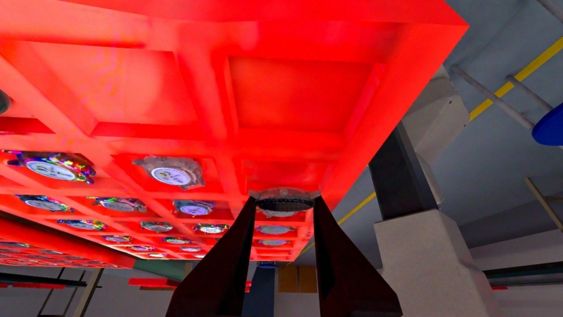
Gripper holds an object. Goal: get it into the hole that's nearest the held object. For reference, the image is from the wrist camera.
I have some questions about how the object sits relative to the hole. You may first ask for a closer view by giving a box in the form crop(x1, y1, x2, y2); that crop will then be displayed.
crop(210, 80, 400, 270)
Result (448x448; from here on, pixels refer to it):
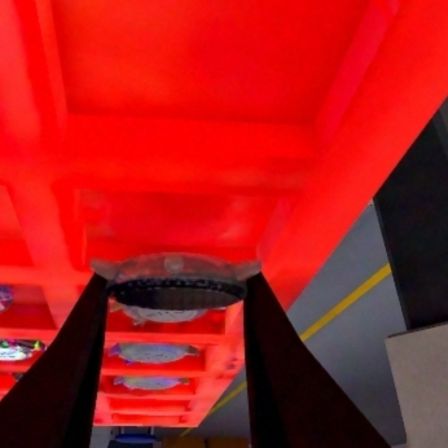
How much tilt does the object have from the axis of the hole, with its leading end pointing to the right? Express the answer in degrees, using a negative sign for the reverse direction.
0.5
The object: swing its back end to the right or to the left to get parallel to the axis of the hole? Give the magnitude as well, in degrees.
Right, 0.5 deg
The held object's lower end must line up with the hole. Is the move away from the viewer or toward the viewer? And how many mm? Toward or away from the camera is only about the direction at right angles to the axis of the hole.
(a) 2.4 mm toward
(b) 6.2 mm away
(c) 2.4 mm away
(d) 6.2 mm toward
b
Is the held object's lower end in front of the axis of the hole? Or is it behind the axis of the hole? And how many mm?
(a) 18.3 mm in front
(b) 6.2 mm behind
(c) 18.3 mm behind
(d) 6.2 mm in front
d
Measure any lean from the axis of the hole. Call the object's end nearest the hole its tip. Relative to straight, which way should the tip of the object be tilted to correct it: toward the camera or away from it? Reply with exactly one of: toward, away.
away
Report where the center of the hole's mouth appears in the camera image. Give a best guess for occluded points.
(177,237)
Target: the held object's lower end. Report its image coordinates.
(176,264)
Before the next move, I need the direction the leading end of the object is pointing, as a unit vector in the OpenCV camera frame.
[0.02, -0.92, 0.40]
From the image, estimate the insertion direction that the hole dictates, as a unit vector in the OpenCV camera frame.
[0.01, -0.83, 0.56]
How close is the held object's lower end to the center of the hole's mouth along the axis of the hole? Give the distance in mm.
13.0 mm
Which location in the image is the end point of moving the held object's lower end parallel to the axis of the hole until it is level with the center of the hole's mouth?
(176,228)
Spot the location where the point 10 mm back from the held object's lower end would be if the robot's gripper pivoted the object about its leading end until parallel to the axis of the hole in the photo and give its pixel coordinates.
(176,295)
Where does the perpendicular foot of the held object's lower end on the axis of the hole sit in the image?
(177,272)
